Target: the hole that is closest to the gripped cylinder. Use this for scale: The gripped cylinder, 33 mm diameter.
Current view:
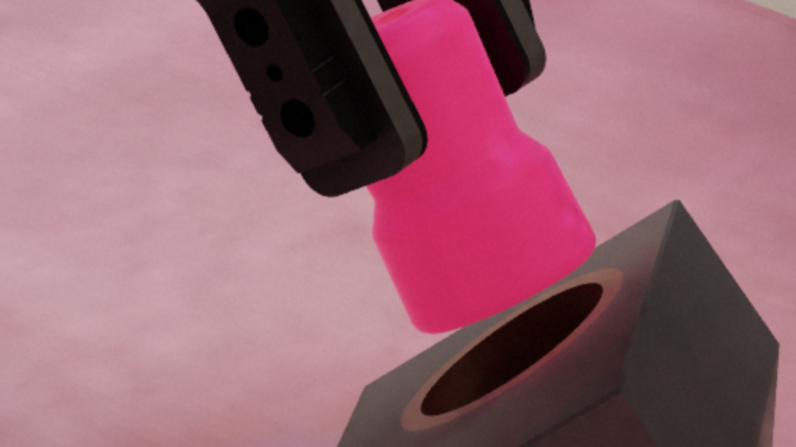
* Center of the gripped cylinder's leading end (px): (509, 291)
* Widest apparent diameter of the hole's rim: 219 px
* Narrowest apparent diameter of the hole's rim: 49 px
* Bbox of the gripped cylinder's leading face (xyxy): [419, 244, 599, 339]
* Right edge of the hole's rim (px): (601, 285)
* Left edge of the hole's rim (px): (421, 412)
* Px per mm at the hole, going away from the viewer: 1.4
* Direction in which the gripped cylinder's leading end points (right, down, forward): [0.45, 0.89, 0.11]
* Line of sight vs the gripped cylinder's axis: 81 degrees
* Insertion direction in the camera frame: [0.57, 0.80, 0.16]
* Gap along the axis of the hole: 8.2 mm
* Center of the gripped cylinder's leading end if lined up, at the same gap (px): (483, 308)
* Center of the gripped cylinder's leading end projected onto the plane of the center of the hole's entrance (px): (538, 331)
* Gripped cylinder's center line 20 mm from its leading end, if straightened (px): (439, 192)

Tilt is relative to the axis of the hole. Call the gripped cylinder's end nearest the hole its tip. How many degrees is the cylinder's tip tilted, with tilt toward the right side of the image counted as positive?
-9°

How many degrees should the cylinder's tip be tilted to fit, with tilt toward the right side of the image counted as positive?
9°

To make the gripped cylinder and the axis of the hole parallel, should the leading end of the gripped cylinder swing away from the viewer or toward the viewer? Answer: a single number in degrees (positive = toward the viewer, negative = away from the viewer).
-3

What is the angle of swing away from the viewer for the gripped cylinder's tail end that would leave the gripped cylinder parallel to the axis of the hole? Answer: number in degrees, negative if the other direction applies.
-3

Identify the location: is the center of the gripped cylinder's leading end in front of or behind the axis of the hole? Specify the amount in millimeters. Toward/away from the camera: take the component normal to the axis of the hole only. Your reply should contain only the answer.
1.0 mm in front
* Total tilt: 9 degrees
